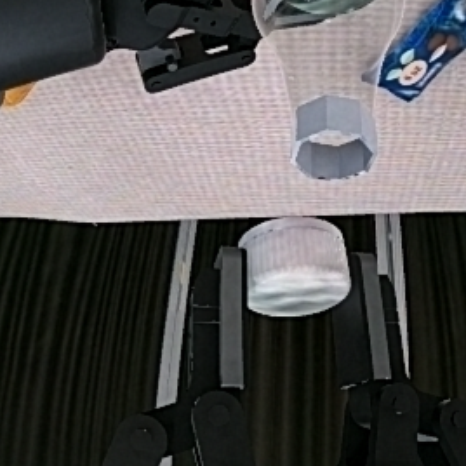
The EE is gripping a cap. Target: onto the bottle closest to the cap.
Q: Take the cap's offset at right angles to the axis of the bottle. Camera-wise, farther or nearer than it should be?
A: Farther

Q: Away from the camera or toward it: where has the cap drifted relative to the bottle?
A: Away from it

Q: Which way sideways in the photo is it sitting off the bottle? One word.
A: left

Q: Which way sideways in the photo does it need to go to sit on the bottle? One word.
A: right

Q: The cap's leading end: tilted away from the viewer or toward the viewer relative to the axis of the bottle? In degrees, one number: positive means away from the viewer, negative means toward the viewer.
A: 4.5

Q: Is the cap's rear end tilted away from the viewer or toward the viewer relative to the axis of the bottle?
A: toward

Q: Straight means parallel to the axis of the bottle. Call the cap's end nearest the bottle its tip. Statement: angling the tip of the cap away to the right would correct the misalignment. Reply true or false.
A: true

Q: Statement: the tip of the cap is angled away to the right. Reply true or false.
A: false
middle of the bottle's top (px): (333, 157)
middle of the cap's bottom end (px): (290, 245)
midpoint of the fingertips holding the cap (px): (292, 281)
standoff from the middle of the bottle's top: 22 mm
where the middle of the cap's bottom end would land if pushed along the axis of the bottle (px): (292, 184)
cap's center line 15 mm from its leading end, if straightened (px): (289, 293)
